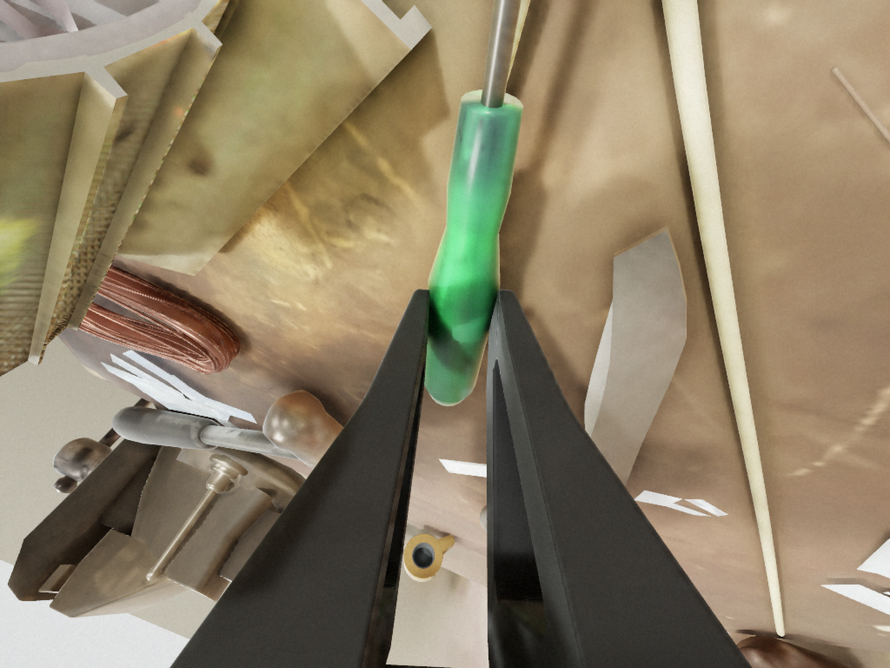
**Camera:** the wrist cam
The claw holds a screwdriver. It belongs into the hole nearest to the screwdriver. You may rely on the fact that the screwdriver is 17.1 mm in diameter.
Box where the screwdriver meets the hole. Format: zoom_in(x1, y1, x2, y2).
zoom_in(240, 218, 690, 668)
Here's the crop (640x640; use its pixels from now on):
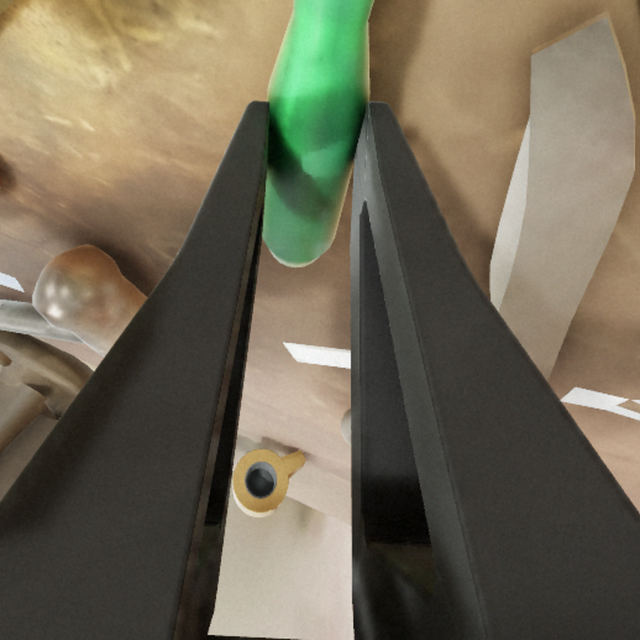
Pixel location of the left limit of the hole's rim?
(245, 479)
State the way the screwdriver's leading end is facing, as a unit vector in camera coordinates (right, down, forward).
[-0.07, 0.59, 0.80]
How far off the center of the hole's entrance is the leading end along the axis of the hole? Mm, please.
Hard to tell when looking along the axis: roughly 252 to 290 mm. A side view would settle it.
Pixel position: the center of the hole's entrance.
(260, 479)
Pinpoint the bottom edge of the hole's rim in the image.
(260, 497)
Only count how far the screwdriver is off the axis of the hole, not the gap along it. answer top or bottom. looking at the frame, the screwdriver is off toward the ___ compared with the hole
top
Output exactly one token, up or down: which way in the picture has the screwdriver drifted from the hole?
up
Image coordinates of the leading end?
(295, 245)
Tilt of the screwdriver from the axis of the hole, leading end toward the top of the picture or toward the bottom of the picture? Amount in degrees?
3 degrees up
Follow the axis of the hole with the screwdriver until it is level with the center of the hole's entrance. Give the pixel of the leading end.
(256, 466)
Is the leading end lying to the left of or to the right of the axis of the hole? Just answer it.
Left
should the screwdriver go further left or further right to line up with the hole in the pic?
further right
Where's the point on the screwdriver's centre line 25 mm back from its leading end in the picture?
(304, 187)
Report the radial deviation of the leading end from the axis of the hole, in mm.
7.7
